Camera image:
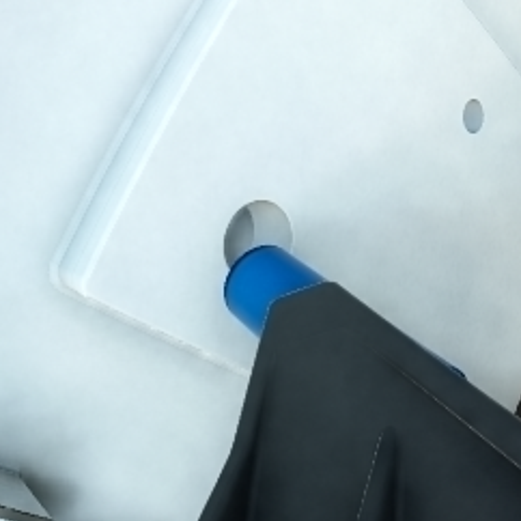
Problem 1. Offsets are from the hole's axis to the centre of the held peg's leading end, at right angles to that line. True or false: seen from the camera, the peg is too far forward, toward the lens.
True

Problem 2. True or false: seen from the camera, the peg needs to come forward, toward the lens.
False

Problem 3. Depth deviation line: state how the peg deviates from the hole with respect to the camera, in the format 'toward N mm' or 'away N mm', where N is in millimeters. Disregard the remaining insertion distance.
toward 3.0 mm

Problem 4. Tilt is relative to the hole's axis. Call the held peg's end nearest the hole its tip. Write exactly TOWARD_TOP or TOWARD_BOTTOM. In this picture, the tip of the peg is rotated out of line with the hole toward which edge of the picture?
TOWARD_TOP

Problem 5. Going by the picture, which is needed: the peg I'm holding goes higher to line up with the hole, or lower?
higher

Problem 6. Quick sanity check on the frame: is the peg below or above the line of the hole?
Below
